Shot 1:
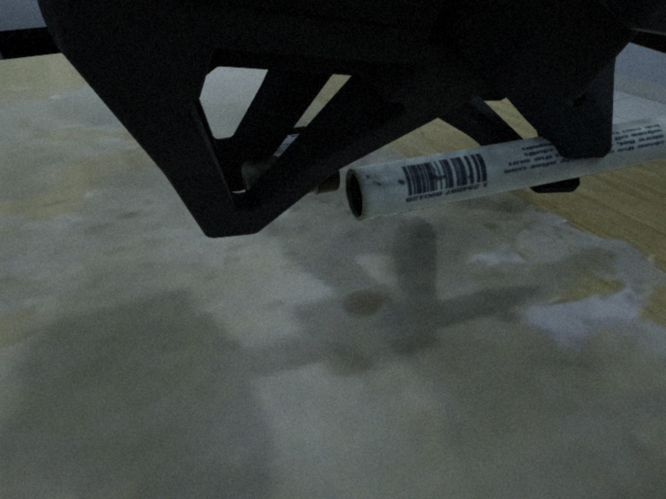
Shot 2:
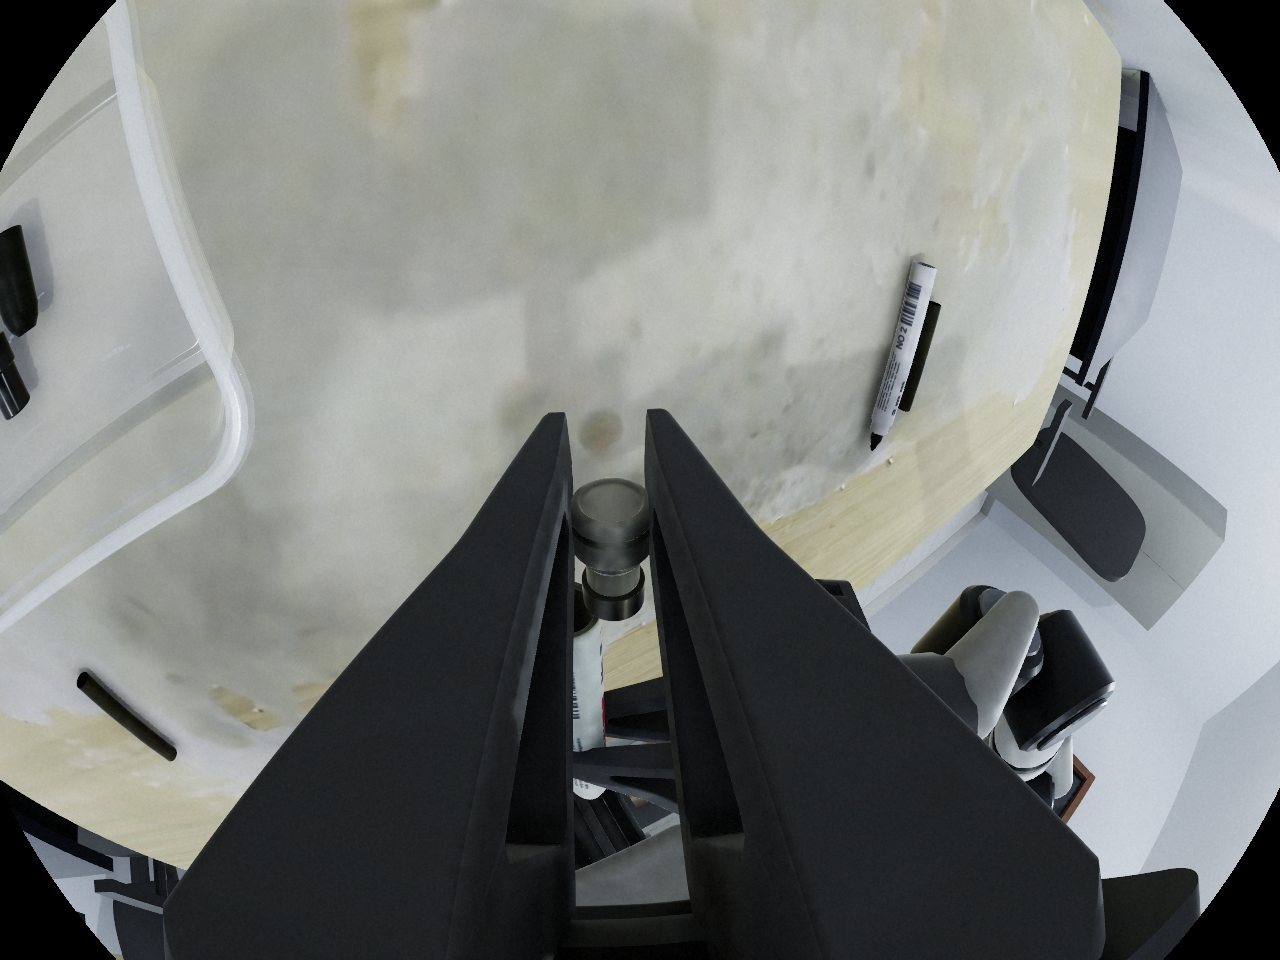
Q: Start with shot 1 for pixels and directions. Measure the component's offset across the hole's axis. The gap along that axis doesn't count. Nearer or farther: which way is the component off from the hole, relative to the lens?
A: Farther
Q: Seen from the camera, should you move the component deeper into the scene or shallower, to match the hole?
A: Shallower
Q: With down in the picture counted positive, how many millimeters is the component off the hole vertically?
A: -7.7 mm
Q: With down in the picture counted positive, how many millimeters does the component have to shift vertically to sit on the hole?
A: 7.7 mm
